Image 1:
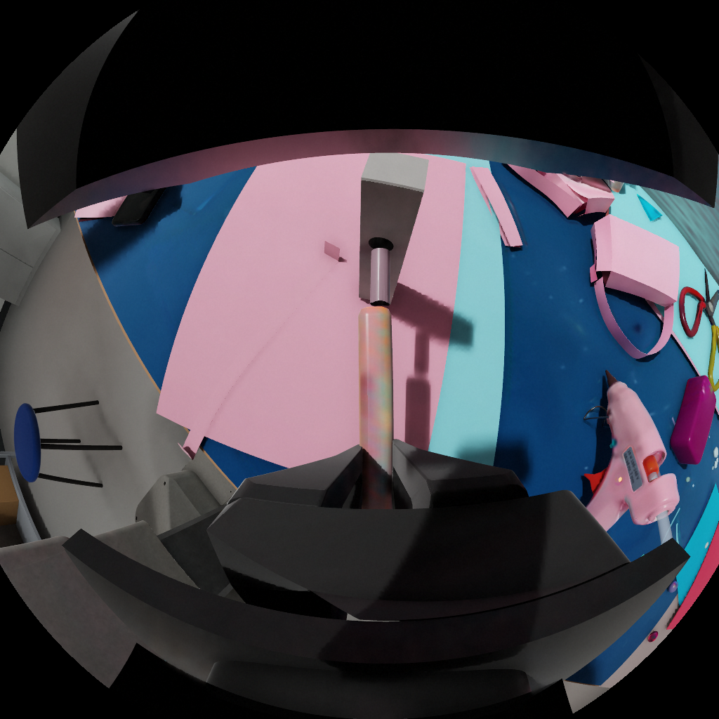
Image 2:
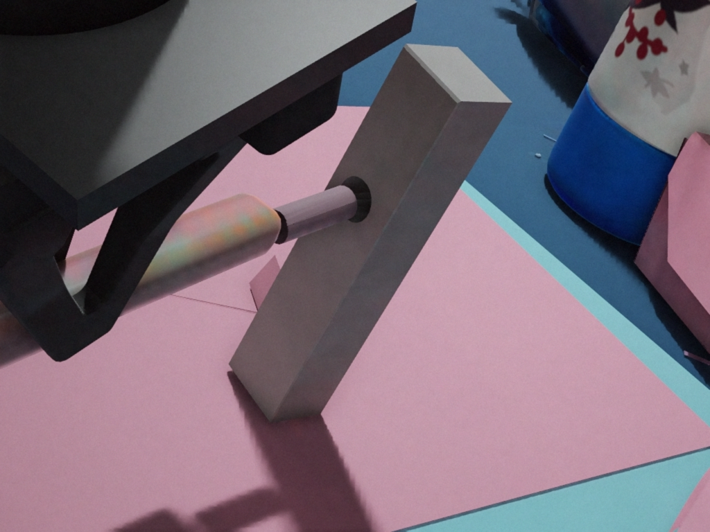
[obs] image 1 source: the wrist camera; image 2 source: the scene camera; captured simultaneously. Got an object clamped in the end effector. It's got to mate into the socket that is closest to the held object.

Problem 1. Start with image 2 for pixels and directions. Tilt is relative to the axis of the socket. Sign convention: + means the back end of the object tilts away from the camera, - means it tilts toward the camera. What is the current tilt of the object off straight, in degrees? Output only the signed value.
-6

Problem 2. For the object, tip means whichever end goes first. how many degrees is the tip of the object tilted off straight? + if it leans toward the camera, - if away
-6°

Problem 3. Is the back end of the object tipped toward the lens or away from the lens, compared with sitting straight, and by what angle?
Toward the lens, 6°

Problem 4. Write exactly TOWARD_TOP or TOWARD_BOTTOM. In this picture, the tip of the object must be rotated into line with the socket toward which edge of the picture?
TOWARD_BOTTOM

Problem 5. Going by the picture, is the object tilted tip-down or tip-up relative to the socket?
tip-up
